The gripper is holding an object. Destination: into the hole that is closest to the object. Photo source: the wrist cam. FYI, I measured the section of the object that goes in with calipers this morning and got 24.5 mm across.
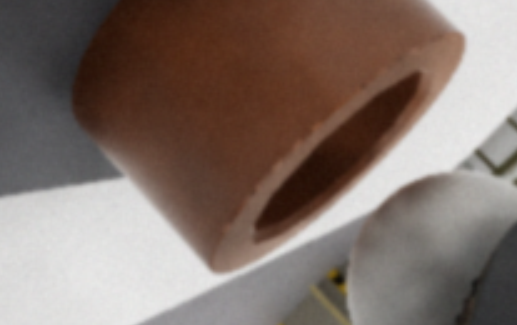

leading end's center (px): (383, 206)
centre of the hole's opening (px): (346, 157)
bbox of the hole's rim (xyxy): [253, 73, 430, 239]
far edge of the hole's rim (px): (359, 172)
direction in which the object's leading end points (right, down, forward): [-0.70, -0.67, 0.27]
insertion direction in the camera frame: [-0.69, -0.71, 0.11]
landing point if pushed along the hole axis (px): (341, 162)
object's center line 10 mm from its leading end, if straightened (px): (439, 265)
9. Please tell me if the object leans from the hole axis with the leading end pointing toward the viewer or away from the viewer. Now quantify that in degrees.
away, 9.1°
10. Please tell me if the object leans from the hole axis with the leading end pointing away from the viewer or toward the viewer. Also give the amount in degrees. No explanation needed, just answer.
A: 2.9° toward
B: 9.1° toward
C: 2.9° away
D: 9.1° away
D
